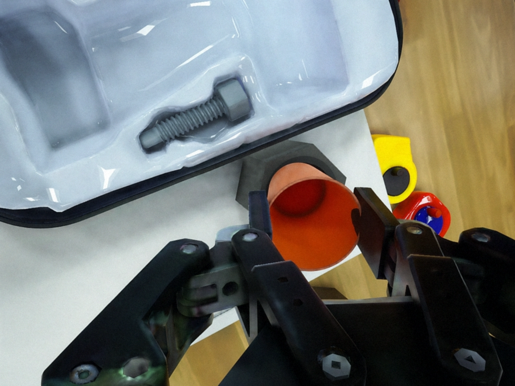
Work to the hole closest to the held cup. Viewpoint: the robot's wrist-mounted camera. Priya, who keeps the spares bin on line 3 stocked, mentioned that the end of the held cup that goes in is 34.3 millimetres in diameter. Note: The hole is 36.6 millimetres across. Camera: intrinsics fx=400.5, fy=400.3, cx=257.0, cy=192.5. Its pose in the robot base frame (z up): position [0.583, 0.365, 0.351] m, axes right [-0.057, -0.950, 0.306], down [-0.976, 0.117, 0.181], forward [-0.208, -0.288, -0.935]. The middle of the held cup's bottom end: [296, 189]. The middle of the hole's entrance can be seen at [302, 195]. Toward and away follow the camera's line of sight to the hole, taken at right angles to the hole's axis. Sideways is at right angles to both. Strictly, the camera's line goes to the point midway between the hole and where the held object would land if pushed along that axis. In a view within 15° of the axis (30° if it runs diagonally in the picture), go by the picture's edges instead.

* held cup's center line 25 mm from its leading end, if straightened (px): [317, 199]
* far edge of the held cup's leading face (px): [321, 202]
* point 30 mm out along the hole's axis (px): [327, 207]
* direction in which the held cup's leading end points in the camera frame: [-0.04, -0.29, 0.96]
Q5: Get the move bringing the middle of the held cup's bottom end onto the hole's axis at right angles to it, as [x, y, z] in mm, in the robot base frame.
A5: [-5.2, -5.9, 0.0]
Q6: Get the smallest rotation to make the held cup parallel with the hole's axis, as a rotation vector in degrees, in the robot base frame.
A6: [16, 5, 0]
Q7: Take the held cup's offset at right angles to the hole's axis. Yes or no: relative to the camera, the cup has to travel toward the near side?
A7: No
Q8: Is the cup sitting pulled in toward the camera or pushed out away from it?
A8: Pulled in toward the camera, 7.7 mm.
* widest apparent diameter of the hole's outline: 67 px
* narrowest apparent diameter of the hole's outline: 59 px
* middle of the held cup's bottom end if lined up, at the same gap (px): [307, 198]
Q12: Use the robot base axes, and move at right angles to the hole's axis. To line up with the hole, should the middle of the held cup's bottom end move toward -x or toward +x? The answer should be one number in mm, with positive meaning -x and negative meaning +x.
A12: 5.2
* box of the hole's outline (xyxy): [270, 162, 331, 227]
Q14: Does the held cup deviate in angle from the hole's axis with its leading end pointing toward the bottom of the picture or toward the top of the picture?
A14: up
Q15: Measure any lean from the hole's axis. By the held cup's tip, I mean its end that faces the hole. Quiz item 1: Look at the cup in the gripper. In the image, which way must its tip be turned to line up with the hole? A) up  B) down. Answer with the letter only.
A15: B
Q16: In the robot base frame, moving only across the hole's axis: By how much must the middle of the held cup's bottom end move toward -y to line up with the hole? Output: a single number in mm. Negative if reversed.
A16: 5.9
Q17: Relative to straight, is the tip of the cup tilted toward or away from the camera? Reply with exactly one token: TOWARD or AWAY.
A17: AWAY
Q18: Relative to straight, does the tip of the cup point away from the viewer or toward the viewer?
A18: away
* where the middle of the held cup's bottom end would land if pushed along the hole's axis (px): [291, 187]
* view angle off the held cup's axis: 18°
